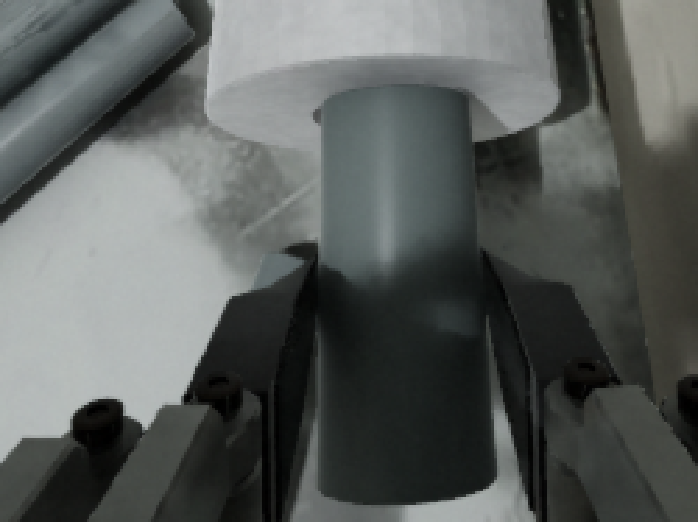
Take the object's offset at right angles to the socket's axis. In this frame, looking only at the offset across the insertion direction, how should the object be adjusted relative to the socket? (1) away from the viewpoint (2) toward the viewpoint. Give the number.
1
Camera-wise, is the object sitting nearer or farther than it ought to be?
nearer
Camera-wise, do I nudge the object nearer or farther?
farther
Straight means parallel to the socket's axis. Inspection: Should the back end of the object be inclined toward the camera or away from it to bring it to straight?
The back end should be inclined 3.4° toward the camera.
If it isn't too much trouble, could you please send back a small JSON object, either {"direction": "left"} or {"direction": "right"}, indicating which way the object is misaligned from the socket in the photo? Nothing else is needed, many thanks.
{"direction": "right"}
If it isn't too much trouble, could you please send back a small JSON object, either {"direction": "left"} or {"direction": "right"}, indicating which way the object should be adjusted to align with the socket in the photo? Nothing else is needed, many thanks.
{"direction": "left"}
